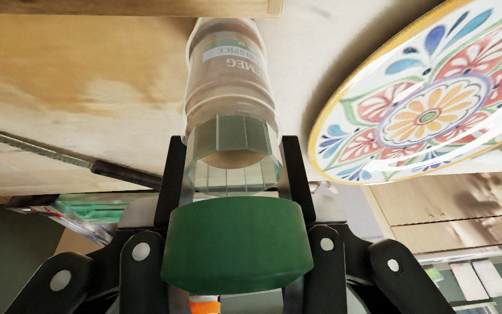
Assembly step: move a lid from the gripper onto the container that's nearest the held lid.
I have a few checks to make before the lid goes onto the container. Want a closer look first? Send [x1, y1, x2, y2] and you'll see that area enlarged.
[160, 64, 410, 314]
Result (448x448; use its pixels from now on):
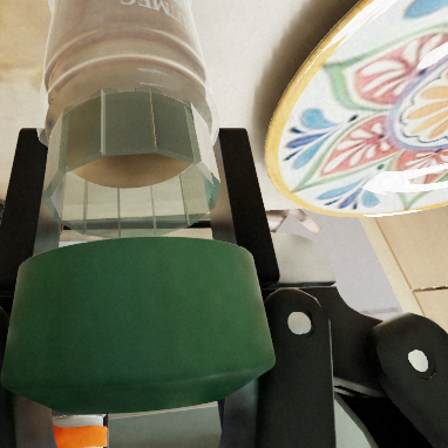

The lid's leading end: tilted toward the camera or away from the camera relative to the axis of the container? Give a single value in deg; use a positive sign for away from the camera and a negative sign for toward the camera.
-8

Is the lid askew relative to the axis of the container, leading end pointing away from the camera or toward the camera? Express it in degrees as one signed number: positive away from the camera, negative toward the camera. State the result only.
-8

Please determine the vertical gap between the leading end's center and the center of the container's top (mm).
13.6 mm

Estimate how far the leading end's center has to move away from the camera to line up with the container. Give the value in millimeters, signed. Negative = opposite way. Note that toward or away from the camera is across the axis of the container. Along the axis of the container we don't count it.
0.0

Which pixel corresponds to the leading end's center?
(138, 269)

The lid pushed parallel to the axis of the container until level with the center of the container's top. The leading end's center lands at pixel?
(135, 202)

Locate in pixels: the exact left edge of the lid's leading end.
(23, 275)

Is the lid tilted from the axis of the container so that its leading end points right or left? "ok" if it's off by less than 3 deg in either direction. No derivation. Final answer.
ok

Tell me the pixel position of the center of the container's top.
(134, 202)

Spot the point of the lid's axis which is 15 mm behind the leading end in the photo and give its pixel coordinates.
(141, 365)
